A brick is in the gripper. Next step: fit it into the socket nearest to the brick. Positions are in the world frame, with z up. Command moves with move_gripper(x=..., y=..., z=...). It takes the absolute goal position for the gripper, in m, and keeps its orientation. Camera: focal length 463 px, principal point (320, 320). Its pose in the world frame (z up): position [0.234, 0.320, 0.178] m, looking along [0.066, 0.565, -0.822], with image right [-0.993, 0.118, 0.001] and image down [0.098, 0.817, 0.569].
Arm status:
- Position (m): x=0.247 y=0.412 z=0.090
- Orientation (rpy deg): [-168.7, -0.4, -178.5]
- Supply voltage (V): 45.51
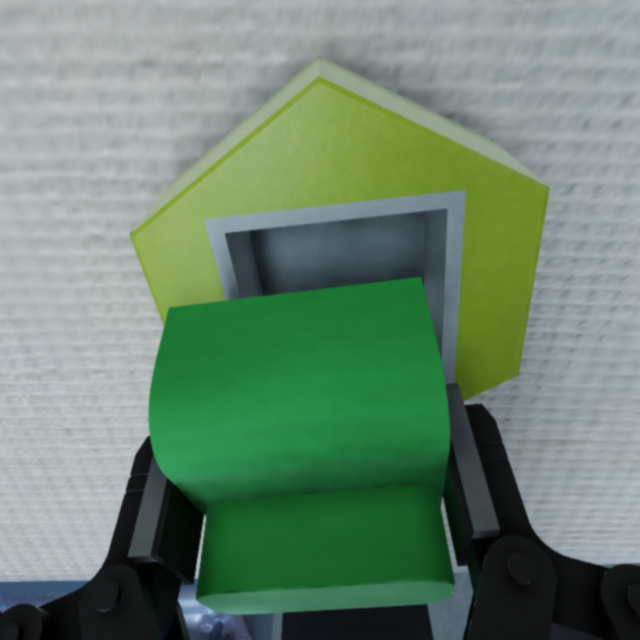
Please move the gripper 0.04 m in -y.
move_gripper(x=0.247, y=0.372, z=0.090)

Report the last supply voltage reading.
45.51 V

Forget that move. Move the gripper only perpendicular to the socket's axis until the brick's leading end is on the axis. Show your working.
Now at x=0.247 y=0.412 z=0.090
Move by x=-0.011 y=-0.002 z=0.000
x: 0.247 - 0.011 = 0.236
y: 0.412 - 0.002 = 0.410
z: 0.090 + 0.000 = 0.090
=> move_gripper(x=0.236, y=0.410, z=0.090)
